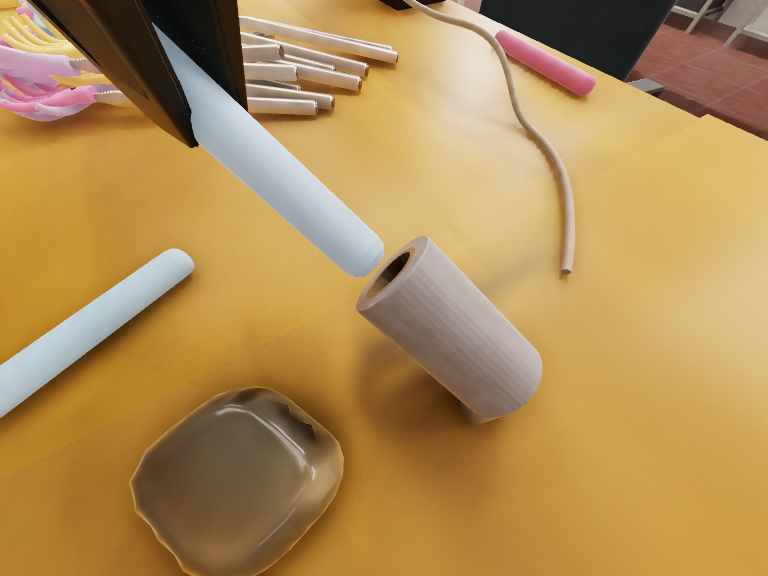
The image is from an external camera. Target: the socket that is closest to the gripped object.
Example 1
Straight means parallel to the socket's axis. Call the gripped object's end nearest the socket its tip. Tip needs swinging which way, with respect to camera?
Away from the camera.
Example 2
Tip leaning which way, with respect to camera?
Toward the camera.
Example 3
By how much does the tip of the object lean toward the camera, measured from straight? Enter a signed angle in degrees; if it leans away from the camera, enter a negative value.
2°
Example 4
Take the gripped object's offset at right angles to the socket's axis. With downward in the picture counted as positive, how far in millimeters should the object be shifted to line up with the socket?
-2 mm
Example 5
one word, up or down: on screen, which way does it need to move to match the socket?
up
